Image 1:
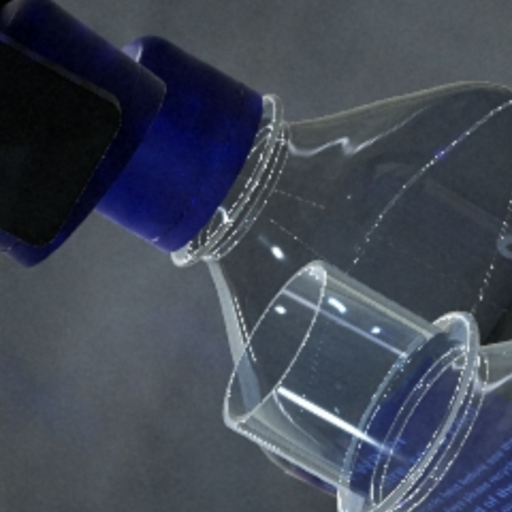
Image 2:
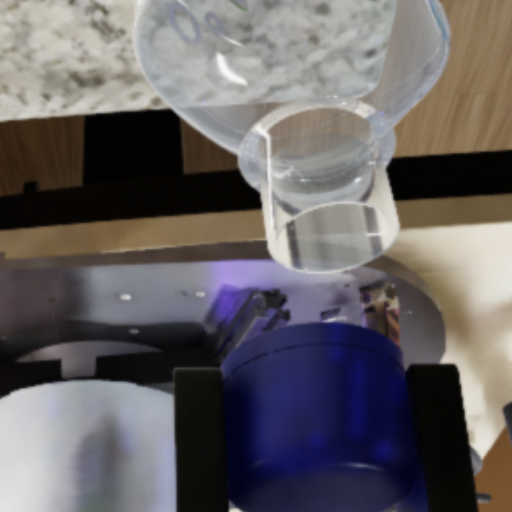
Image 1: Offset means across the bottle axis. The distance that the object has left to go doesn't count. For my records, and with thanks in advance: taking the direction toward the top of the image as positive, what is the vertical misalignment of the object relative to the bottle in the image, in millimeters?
+7.4 mm
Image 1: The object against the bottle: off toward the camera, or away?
away
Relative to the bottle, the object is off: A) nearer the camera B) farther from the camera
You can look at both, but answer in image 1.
B
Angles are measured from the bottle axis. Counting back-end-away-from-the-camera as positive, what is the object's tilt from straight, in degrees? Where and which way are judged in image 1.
3 degrees
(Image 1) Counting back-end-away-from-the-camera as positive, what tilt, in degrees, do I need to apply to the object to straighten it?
-3 degrees
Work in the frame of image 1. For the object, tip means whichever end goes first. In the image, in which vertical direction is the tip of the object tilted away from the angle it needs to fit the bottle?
Down
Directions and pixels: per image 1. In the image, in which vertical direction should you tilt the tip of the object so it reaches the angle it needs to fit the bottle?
Up
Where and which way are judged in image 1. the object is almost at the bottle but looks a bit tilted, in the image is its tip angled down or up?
its tip is angled down.
